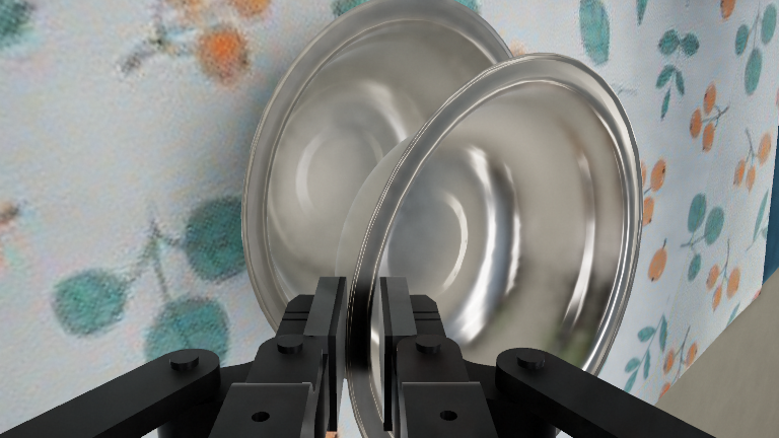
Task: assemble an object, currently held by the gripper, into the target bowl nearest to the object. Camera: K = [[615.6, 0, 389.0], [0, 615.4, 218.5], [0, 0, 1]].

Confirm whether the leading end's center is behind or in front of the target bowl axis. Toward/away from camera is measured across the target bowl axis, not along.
Behind
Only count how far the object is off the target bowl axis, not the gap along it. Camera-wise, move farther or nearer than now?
Nearer
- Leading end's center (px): [423, 248]
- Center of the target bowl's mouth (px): [417, 196]
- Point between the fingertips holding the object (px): [362, 322]
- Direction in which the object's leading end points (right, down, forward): [-0.65, -0.21, 0.73]
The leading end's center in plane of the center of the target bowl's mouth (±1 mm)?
No
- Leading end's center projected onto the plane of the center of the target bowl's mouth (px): [417, 246]
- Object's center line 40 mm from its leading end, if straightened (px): [513, 280]
